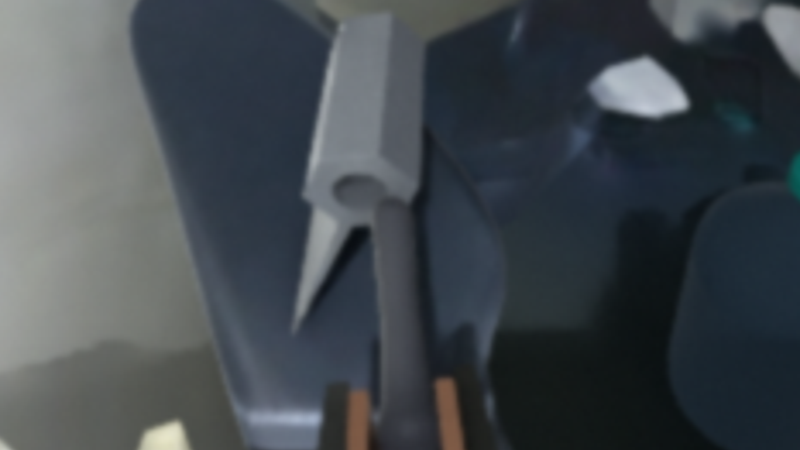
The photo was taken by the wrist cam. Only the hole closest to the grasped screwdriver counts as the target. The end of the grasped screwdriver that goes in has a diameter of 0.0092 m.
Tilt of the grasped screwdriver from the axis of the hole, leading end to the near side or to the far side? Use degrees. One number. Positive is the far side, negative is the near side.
0.0

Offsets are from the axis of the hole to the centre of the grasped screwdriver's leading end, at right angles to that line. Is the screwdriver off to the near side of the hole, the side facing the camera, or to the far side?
near

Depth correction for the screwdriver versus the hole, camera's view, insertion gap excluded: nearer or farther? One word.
farther

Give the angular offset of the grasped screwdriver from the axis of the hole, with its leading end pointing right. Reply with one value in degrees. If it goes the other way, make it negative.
-7.2

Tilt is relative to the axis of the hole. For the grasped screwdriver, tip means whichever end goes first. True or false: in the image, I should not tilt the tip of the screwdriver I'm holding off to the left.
True
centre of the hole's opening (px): (360, 192)
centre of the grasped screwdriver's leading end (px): (391, 202)
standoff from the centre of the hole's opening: 4.3 mm
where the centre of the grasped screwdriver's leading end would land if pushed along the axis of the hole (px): (392, 187)
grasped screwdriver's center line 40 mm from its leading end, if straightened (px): (378, 385)
